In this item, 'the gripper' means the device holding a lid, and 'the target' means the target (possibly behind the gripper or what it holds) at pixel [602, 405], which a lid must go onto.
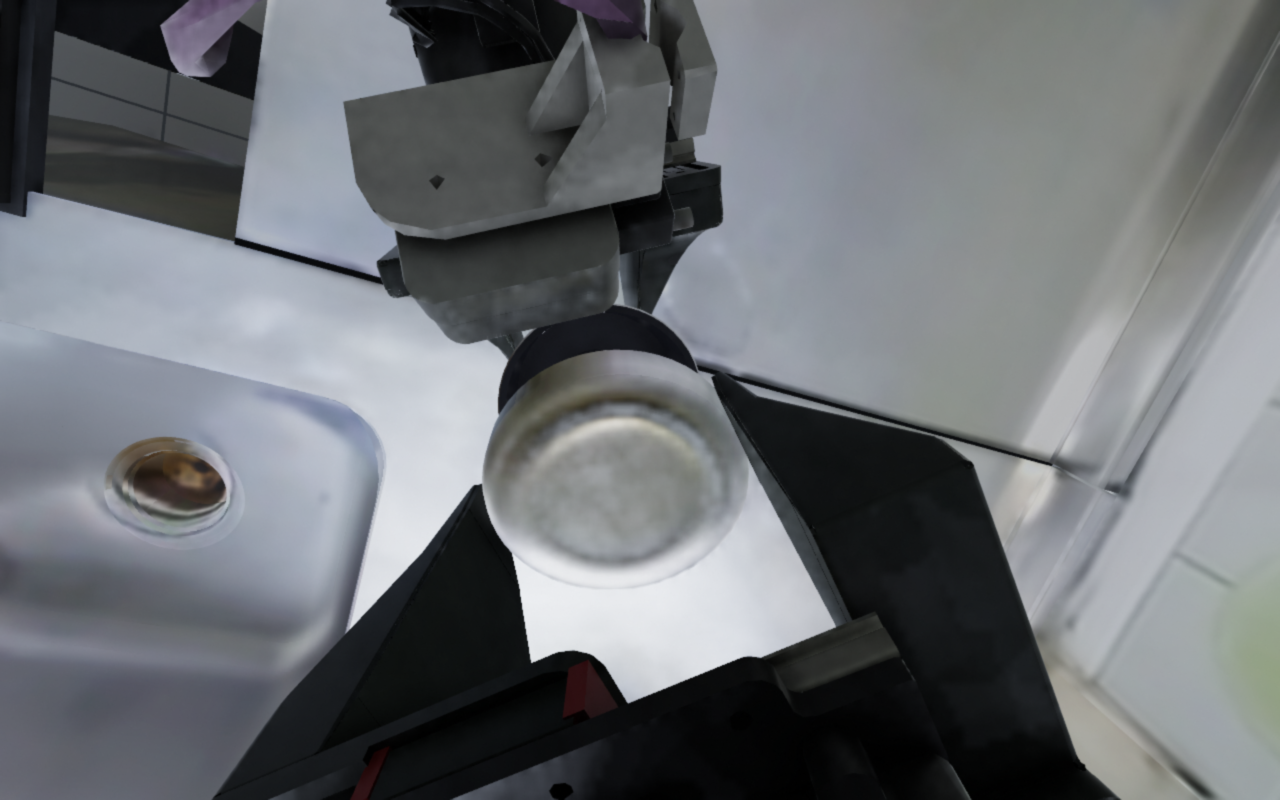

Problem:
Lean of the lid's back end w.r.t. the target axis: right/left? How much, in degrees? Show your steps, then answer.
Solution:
Leading end at (616, 466)
10 mm back along its center line: (618, 489)
If it were straight, that would be at (621, 483)
The difference has a component of 4.8 px left
At about 4.16 px/mm, that's 4.8 / 4.16 = 1.2 mm
Its back end leans asin(1.2 / 10) = 7° that way, so its leading end points right
Answer: 7° left
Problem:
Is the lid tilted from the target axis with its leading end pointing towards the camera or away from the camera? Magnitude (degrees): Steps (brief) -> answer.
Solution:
Leading end at (616, 466)
10 mm back along its center line: (618, 489)
If it were straight, that would be at (621, 483)
The difference has a component of 5.2 px away from the camera
At about 3.71 px/mm, that's 5.2 / 3.71 = 1.4 mm
Its back end leans asin(1.4 / 10) = 8° that way, so its leading end points towards the camera
Answer: 8° towards
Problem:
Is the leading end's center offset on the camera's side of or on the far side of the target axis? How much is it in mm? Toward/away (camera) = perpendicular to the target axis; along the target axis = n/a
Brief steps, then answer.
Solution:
Leading end at (616, 466), target at (602, 405)
Gap along the axis ≈ 32.0 mm
Pushed straight on, it lands at (602, 422)
Its miss has a component of 15.9 px away from the camera
Scale that way ≈ 3.09 px/mm
Offset = 15.9 / 3.09 = 5.1 mm
Answer: 5.1 mm to the far side
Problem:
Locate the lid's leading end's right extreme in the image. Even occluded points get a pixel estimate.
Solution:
(738, 433)
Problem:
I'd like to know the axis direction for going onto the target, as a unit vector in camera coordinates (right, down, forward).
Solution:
[-0.17, -0.31, 0.94]
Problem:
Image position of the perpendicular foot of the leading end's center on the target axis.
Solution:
(616, 446)
